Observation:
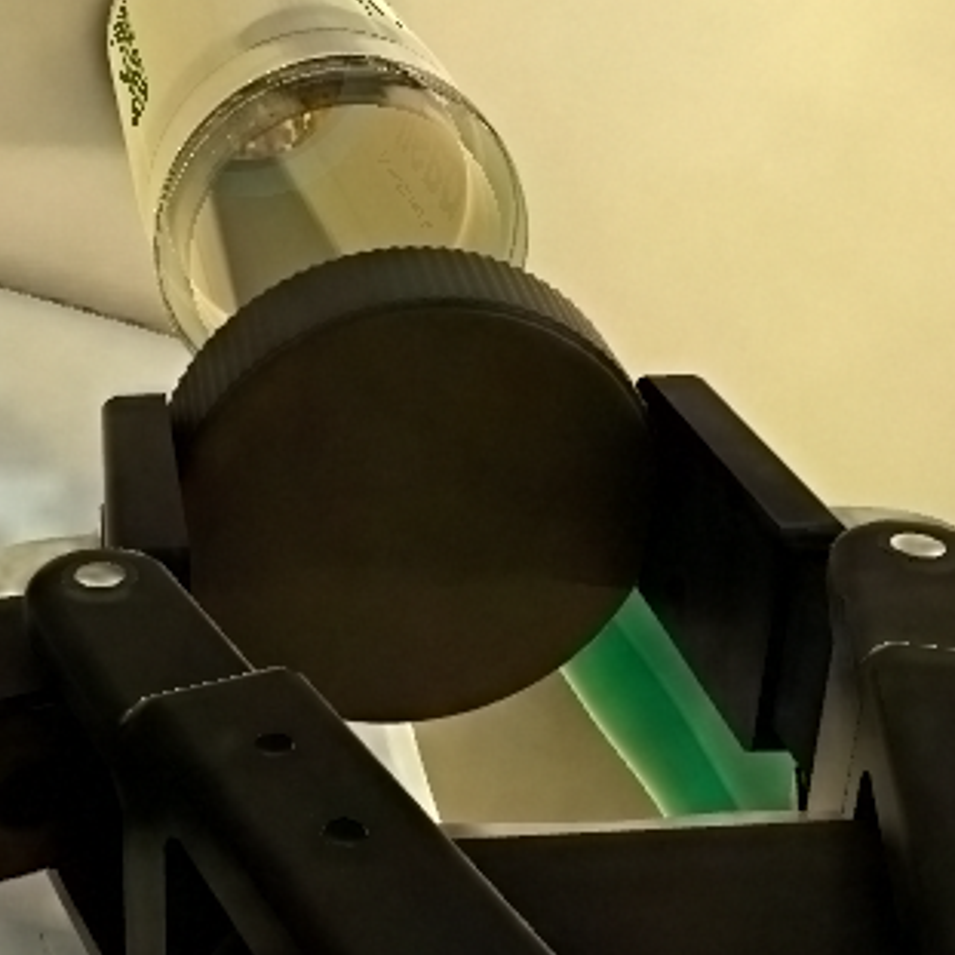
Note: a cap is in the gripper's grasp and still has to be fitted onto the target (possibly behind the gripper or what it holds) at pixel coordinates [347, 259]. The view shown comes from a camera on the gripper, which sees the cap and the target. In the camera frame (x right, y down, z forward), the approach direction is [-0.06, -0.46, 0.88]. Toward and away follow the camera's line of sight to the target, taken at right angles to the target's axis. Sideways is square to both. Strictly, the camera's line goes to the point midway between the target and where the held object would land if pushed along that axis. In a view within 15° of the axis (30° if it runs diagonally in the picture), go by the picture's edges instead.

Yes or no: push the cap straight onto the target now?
No. Move the cap 5 mm right and 10 mm to the near side. Then guide it straight on.
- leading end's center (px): [390, 464]
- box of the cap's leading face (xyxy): [152, 244, 627, 656]
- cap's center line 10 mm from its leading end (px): [409, 514]
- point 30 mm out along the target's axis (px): [401, 369]
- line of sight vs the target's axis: 25°
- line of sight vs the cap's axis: 33°
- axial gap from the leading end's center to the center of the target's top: 31 mm
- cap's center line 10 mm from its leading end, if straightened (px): [411, 513]
